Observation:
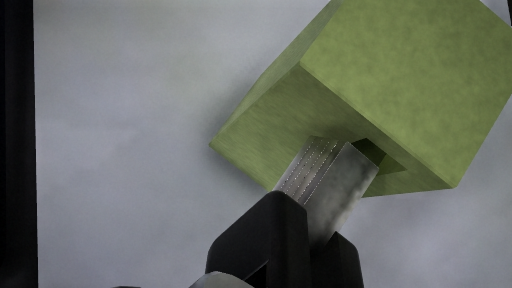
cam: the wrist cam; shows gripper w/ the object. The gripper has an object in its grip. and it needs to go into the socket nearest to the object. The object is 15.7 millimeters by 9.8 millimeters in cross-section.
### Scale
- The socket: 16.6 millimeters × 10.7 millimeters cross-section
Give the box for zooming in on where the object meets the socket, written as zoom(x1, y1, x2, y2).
zoom(250, 70, 440, 260)
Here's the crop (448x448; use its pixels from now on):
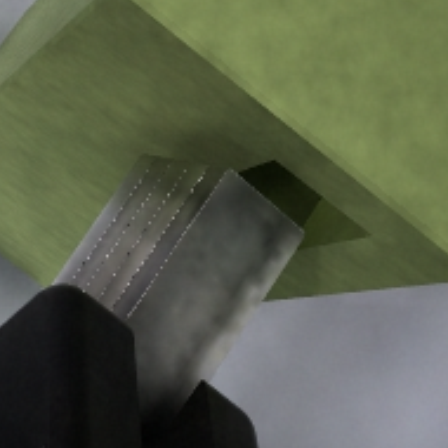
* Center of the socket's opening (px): [281, 209]
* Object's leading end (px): [222, 188]
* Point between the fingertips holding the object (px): [82, 411]
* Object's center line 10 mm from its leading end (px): [161, 279]
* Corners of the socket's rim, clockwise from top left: [201, 185], [276, 158], [373, 236], [286, 252]
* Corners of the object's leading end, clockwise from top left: [143, 150], [233, 163], [308, 230], [212, 210]
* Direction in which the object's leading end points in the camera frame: [0.57, -0.80, 0.17]
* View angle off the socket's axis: 70 deg
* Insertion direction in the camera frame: [0.57, -0.78, 0.26]
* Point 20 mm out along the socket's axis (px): [162, 391]
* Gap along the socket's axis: 2 mm
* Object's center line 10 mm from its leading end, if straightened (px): [162, 277]
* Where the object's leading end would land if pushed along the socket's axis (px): [231, 175]
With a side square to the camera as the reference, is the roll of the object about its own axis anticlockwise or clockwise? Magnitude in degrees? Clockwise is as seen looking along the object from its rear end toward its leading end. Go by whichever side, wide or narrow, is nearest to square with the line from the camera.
Clockwise, 30 deg
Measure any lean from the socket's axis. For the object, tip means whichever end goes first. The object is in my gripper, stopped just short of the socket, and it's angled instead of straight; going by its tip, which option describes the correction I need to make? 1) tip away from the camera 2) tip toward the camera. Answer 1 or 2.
1
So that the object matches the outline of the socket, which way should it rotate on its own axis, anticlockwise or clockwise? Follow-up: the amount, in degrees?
Anticlockwise, 15 deg
